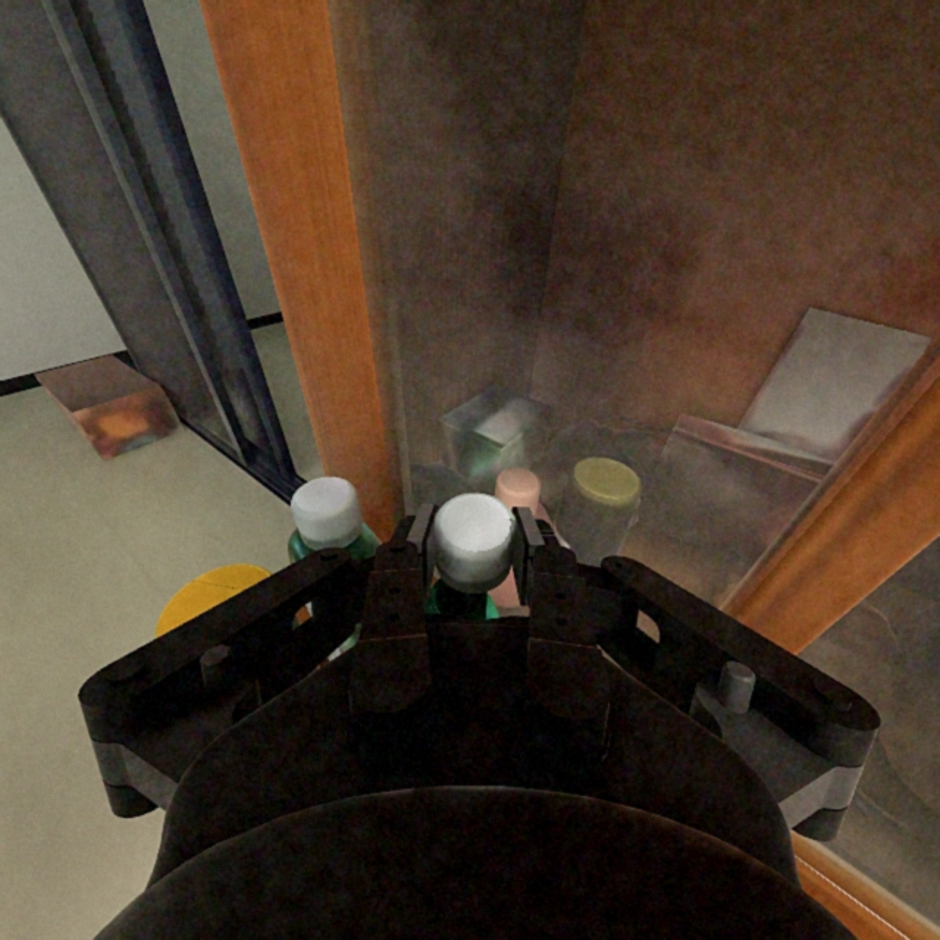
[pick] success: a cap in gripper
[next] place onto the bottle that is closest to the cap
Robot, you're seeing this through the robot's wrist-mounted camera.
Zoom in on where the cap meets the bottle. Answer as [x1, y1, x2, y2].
[360, 460, 560, 660]
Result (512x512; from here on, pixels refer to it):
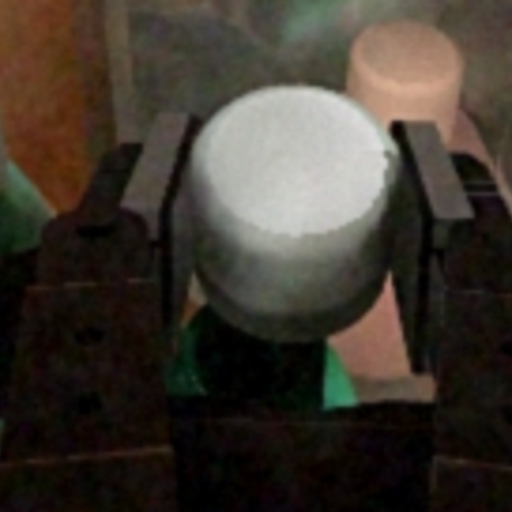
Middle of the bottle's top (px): [254, 345]
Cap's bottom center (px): [291, 250]
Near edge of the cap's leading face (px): [288, 343]
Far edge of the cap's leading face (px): [294, 170]
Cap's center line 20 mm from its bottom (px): [296, 175]
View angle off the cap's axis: 32 deg
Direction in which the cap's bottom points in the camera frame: [-0.03, 0.70, 0.71]
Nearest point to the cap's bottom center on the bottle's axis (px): [255, 316]
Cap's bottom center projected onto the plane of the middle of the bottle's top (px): [289, 280]
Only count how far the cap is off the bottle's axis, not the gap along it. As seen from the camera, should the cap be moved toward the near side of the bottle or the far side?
near
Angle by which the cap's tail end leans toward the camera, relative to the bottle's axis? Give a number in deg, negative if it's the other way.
6
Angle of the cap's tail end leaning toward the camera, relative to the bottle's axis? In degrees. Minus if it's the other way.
6
